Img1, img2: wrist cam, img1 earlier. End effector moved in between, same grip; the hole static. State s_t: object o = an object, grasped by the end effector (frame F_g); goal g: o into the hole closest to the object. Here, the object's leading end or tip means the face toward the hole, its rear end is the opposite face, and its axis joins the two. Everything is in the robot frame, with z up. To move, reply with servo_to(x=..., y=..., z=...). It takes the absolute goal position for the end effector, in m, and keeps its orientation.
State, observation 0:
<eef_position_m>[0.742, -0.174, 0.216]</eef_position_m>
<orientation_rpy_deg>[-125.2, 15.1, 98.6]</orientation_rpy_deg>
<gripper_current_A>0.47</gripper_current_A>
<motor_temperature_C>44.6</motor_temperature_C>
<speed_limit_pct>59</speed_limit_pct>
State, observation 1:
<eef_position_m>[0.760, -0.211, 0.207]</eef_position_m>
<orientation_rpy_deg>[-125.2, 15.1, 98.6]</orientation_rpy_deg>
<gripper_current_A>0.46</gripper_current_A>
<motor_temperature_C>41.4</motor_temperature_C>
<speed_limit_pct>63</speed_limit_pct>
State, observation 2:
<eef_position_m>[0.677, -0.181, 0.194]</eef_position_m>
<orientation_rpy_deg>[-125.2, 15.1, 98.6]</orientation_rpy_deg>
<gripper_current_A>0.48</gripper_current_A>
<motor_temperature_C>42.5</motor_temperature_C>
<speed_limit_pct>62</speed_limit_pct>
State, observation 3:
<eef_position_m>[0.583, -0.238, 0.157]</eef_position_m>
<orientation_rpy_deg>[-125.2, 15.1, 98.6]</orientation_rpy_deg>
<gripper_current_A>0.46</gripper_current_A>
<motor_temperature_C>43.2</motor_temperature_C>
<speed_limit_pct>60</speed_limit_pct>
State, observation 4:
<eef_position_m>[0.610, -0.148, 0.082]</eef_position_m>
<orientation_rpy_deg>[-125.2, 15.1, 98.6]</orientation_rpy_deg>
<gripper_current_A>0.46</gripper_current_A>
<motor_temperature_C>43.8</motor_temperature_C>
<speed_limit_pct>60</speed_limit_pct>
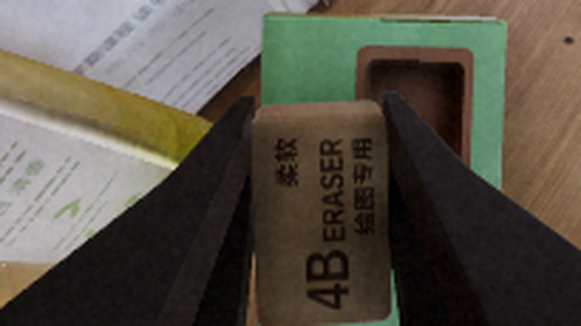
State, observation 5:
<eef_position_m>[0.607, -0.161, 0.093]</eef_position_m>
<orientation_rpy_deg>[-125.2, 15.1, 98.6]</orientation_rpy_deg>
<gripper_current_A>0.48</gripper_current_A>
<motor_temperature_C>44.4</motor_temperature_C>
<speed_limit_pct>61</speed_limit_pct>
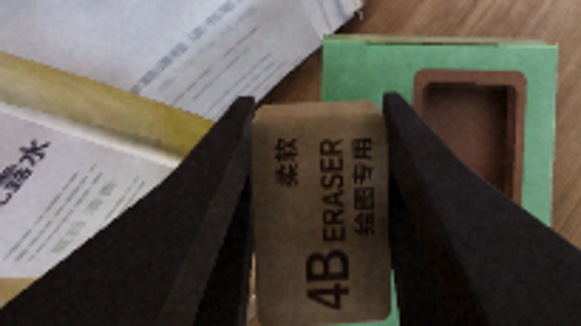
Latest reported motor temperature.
44.4 C
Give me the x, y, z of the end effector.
[0.607, -0.161, 0.093]
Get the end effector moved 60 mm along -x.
servo_to(x=0.547, y=-0.161, z=0.093)
